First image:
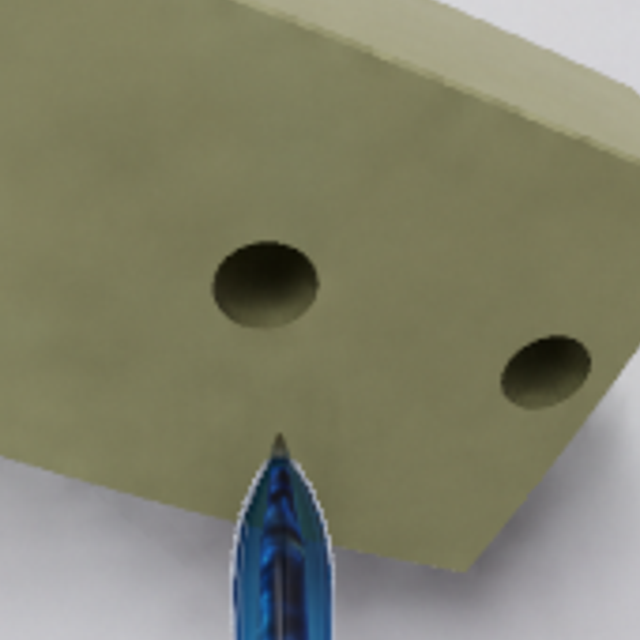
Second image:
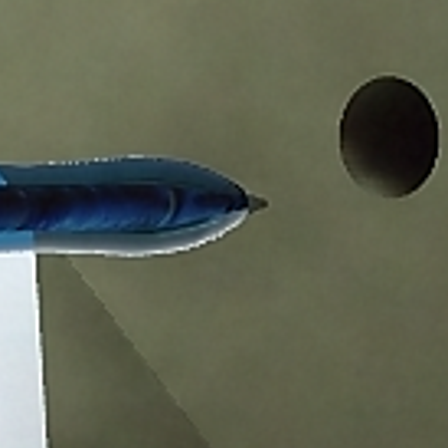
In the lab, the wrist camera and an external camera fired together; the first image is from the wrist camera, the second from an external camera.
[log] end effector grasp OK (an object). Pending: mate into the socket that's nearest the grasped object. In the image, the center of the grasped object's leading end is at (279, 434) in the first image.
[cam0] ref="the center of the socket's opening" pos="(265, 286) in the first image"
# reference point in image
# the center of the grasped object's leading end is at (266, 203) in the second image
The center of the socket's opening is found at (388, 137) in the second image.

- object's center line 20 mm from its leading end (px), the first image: (282, 577)
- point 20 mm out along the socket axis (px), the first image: (277, 394)
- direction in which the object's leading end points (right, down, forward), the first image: [0.01, -0.42, 0.91]
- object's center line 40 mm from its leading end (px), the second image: (7, 208)
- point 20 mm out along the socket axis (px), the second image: (277, 140)
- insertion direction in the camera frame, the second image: [0.62, 0.00, 0.78]
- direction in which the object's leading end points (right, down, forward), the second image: [0.66, 0.01, 0.75]
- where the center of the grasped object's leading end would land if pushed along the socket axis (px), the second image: (371, 199)
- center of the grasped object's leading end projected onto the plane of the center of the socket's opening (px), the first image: (268, 331)
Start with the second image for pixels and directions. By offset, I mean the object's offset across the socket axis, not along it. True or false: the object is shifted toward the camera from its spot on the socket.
False
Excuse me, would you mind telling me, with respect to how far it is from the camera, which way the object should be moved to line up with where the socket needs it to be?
Nearer the camera
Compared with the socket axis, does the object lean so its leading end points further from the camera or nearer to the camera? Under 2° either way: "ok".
nearer
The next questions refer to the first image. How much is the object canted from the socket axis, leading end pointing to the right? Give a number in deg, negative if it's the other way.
3
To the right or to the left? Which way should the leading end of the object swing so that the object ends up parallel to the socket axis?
left
